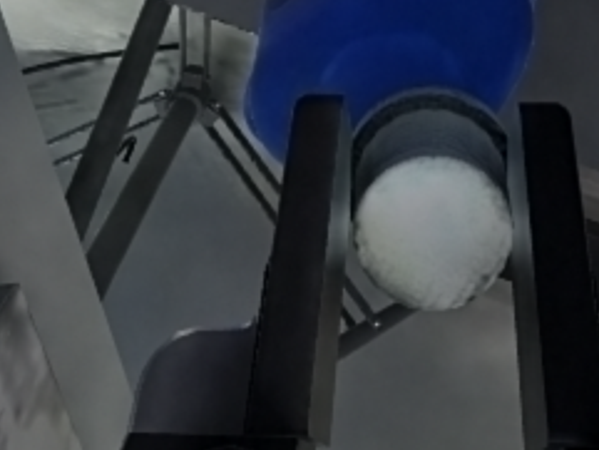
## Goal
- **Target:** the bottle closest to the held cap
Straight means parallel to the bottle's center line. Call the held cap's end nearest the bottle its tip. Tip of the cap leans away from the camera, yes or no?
Yes

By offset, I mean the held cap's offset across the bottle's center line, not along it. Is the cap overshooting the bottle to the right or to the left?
right

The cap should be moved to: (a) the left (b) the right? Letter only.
a
